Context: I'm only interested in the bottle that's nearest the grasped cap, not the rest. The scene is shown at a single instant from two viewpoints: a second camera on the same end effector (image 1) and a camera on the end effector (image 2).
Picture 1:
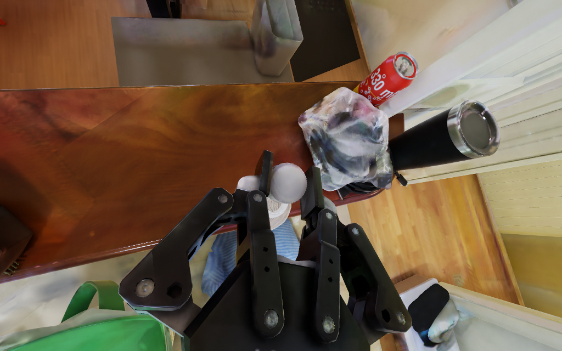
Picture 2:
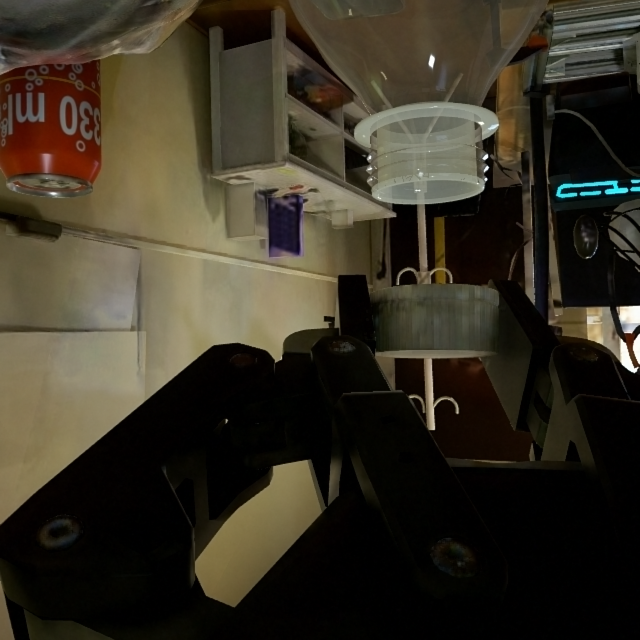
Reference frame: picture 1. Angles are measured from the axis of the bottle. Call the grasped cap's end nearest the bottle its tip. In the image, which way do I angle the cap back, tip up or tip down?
Tip down

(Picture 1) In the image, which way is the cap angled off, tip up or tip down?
Tip up

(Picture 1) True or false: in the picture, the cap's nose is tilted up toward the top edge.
True

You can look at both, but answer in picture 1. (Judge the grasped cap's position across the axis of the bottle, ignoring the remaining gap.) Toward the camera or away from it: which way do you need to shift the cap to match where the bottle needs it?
Toward

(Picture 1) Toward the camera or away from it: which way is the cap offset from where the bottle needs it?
Away

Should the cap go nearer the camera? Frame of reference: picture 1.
Yes

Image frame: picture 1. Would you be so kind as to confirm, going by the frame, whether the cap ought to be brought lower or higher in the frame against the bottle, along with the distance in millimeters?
Lower, 9.9 mm

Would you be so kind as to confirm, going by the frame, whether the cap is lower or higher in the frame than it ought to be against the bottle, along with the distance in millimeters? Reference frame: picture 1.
Higher, 9.9 mm

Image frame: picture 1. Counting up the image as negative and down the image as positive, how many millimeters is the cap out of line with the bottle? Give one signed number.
-9.9 mm
